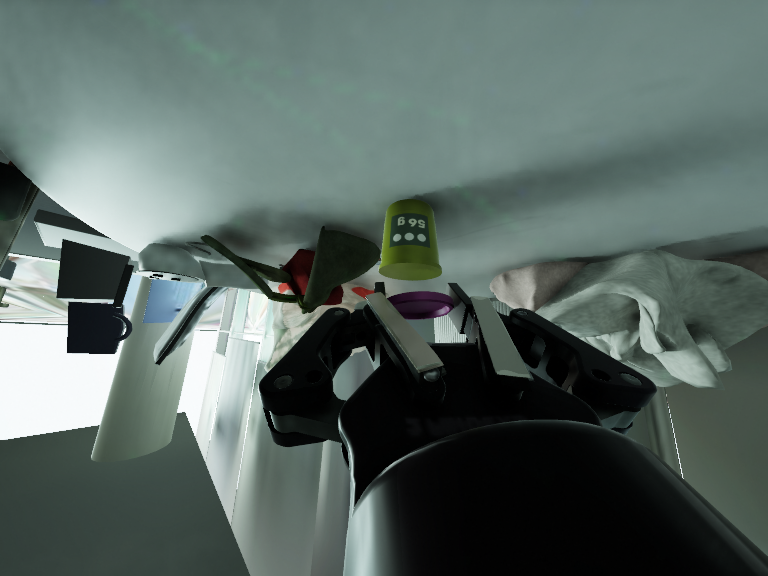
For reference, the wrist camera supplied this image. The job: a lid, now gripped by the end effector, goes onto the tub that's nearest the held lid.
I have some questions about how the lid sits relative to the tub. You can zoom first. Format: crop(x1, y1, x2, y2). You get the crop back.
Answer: crop(350, 190, 500, 340)
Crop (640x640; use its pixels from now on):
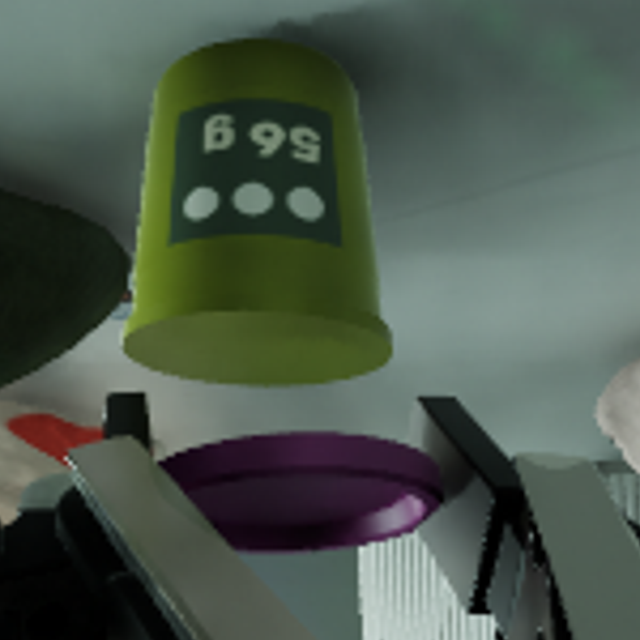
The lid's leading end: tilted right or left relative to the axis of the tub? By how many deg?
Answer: Left, 5 degrees
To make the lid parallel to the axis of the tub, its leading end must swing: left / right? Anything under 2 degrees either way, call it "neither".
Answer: Right
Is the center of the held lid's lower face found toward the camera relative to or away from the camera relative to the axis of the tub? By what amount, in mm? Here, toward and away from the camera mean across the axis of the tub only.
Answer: Unclear from this view: probably between 9.0 mm toward and 3.0 mm away. A closer look or another angle would help.
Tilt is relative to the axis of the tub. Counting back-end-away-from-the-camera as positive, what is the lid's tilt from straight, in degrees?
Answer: -9 degrees
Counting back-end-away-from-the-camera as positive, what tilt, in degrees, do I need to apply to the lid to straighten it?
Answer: 9 degrees
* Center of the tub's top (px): (255, 353)
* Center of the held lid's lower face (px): (287, 483)
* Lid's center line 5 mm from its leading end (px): (288, 511)
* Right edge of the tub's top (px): (394, 357)
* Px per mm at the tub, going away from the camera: 1.6
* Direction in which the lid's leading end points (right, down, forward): [0.00, -0.93, 0.37]
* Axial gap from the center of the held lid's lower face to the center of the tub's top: 22.3 mm
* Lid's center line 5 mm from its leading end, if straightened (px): (286, 512)
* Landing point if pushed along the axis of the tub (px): (290, 356)
